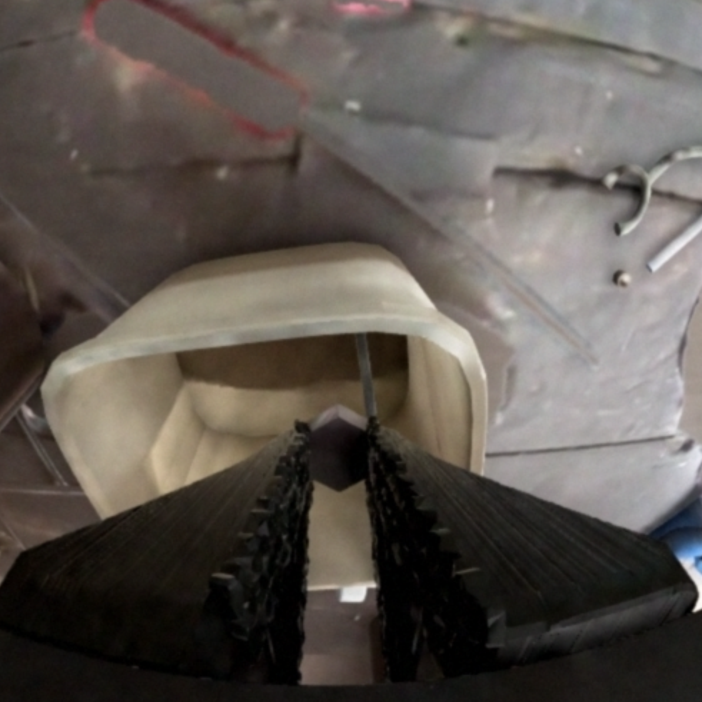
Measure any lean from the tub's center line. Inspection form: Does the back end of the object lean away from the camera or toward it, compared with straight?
The back end leans 18° toward the camera.
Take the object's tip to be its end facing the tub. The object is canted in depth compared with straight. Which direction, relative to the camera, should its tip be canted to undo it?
Toward the camera
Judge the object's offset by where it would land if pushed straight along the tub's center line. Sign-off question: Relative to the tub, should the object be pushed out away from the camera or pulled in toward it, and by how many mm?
Out away from the camera, 25.7 mm
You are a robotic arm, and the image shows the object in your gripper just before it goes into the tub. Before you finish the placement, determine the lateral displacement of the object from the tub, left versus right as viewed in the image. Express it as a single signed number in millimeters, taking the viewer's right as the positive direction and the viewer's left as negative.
+16.8 mm
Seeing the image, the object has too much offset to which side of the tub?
The right
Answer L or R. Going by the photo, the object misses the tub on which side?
R
